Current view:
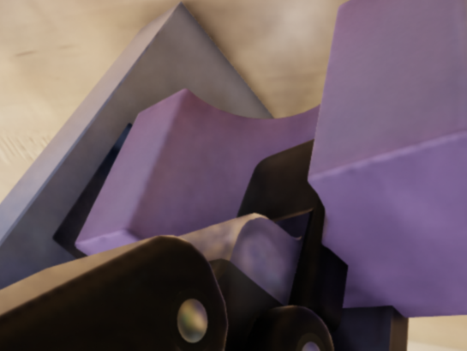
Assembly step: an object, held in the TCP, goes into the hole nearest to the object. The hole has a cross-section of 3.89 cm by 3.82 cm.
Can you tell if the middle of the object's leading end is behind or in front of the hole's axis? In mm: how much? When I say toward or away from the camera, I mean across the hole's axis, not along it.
2.1 mm in front
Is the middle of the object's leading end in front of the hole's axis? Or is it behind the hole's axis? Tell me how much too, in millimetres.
2.1 mm in front
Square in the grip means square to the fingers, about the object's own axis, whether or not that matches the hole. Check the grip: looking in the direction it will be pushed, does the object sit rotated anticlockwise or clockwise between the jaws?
It sits rotated anticlockwise between the jaws.
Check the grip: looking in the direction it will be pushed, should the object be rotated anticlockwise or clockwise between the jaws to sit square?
It should be rotated clockwise between the jaws.
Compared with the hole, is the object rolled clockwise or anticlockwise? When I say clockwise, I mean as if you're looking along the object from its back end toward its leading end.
Anticlockwise
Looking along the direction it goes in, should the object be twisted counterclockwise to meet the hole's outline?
No.
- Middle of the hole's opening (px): (146, 222)
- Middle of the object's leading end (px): (164, 217)
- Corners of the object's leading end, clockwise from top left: (136, 113), (232, 197), (193, 328), (69, 245)
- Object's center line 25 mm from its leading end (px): (242, 195)
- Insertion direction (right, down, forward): [-0.70, 0.27, 0.66]
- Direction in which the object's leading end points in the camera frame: [-0.69, 0.28, 0.67]
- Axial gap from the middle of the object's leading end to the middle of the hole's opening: 9.4 mm
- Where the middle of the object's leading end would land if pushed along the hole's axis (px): (140, 223)
